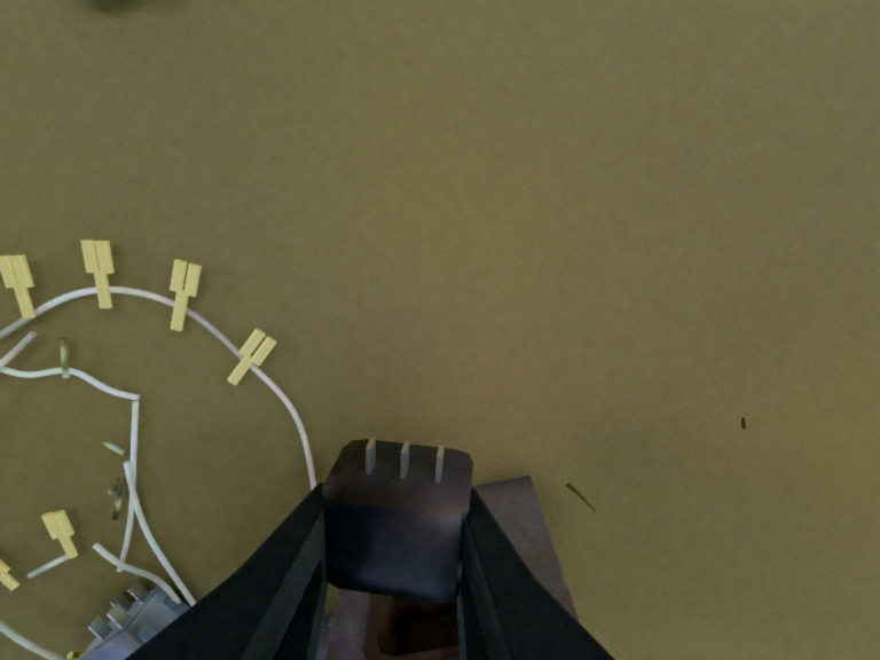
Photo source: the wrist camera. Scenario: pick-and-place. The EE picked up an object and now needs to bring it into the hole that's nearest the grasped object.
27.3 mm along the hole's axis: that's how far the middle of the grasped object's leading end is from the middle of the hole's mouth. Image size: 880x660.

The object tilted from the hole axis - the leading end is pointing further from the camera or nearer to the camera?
further
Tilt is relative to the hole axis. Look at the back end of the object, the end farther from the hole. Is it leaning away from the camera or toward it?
Toward it
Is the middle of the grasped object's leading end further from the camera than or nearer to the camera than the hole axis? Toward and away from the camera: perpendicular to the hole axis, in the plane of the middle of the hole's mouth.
nearer
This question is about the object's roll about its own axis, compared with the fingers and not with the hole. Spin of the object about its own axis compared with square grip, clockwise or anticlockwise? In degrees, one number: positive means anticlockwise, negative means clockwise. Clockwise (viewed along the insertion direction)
-8.6
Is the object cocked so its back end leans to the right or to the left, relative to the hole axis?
right
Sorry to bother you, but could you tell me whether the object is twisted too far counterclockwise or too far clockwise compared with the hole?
Clockwise
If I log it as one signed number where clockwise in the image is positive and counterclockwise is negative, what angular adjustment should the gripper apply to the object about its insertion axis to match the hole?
-8.3°
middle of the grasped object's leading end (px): (399, 554)
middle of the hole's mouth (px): (439, 605)
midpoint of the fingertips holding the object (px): (396, 506)
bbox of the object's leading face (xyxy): [319, 512, 467, 606]
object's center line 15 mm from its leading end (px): (400, 498)
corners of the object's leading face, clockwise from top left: (349, 512), (467, 527), (460, 606), (319, 585)
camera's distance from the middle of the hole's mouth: 14.2 cm
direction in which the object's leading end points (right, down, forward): [-0.05, 0.93, 0.35]
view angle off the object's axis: 44.4°
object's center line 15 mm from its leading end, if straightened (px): (383, 496)
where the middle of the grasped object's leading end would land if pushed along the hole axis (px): (425, 647)
